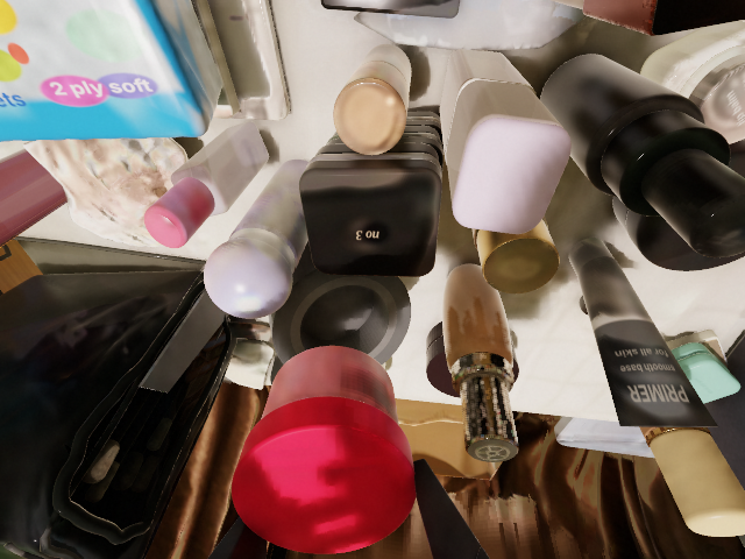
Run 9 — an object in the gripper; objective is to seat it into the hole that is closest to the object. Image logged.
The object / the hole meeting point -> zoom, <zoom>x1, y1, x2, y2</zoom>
<zoom>50, 139, 470, 559</zoom>
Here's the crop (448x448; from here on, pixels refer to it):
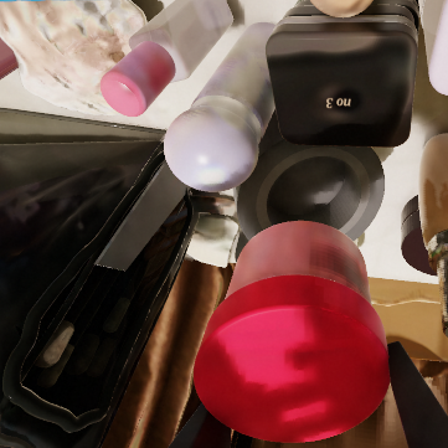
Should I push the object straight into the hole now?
Not yet. Swing the object's rear end 15° to the right and 9° further from the camera, pivoting on its leading end. Shift the object 1.87 cm to the right and 1.66 cm further from the camera. Then push it straight in.
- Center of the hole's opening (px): (315, 200)
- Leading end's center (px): (301, 274)
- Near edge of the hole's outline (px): (299, 161)
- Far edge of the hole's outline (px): (329, 235)
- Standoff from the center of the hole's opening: 6.14 cm
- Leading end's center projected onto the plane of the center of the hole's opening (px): (272, 191)
